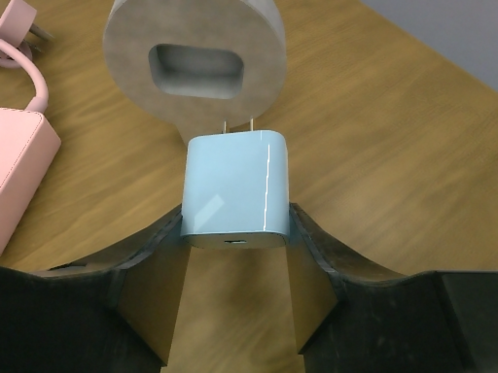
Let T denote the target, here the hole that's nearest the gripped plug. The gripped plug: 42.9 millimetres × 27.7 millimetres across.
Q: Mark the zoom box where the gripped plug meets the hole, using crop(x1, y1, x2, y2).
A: crop(30, 0, 340, 310)
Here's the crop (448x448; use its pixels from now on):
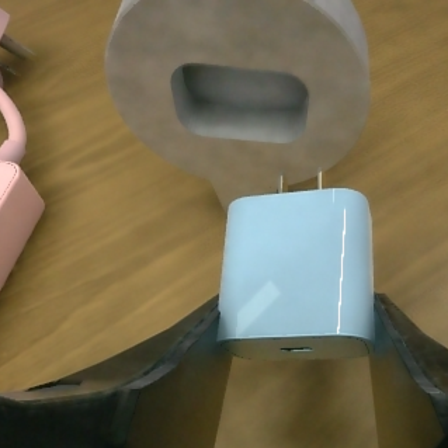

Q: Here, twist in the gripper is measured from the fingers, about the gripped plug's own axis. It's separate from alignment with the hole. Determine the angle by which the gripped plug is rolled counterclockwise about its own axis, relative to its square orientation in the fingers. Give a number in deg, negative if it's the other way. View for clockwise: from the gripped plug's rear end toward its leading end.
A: 11

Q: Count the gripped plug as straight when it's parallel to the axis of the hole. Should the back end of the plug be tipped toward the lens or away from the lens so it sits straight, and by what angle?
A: Toward the lens, 7°

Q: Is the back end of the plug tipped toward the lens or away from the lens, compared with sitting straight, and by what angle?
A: Away from the lens, 7°

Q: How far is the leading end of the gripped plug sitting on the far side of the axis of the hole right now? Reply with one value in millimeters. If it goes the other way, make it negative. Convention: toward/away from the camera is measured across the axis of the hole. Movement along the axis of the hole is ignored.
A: -5.1

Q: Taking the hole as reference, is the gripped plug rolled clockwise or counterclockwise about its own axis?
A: counterclockwise

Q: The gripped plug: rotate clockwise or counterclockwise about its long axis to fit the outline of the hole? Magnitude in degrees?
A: clockwise, 18°

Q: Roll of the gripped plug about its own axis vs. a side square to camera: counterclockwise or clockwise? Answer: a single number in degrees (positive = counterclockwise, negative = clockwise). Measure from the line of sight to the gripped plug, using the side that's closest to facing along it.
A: 15

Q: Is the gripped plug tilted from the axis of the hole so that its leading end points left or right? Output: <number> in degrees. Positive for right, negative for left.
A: -1

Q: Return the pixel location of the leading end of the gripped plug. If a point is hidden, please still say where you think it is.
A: (302, 172)

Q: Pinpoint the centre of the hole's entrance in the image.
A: (241, 106)

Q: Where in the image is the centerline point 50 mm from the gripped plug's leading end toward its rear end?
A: (297, 320)

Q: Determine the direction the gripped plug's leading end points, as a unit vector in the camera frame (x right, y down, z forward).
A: [0.02, -0.92, 0.38]

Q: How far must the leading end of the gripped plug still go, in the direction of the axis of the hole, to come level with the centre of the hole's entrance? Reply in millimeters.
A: 31.6 mm

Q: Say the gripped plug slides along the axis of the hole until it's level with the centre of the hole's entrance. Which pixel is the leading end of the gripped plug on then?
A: (305, 104)

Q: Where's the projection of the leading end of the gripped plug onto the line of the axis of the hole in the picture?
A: (231, 173)
